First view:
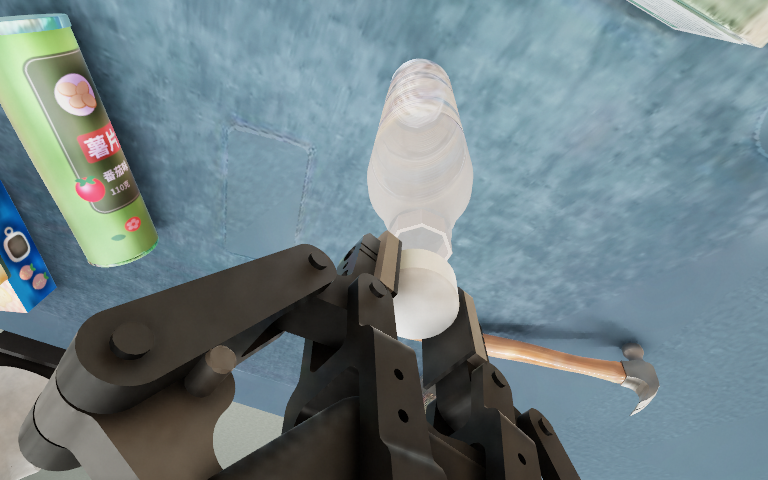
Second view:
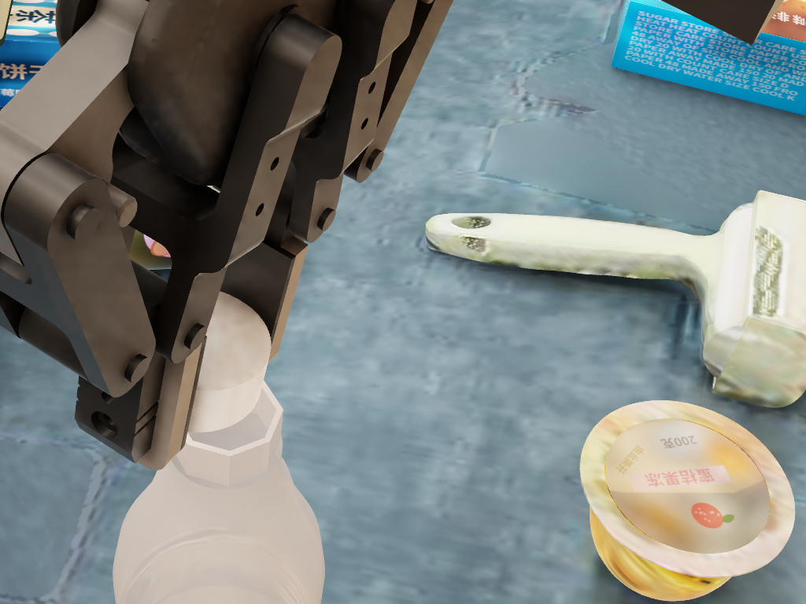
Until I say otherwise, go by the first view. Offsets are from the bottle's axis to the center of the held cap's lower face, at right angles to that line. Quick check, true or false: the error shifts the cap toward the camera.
False
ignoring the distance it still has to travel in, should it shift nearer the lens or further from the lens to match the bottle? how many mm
nearer the lens, 7.8 mm
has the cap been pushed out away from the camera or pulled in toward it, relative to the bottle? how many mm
pushed out away from the camera, 7.8 mm
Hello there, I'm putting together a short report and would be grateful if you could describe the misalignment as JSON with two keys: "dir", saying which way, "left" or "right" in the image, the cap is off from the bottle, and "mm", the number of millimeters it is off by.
{"dir": "left", "mm": 1.6}
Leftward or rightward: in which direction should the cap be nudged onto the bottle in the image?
Rightward
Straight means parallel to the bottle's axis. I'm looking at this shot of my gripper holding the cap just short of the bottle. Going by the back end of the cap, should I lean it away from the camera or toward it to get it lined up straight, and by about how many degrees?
Away from the camera, 7°
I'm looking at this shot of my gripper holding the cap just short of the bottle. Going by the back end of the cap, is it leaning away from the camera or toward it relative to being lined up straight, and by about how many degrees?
Toward the camera, 7°
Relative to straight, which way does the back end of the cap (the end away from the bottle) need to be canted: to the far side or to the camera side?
Far side
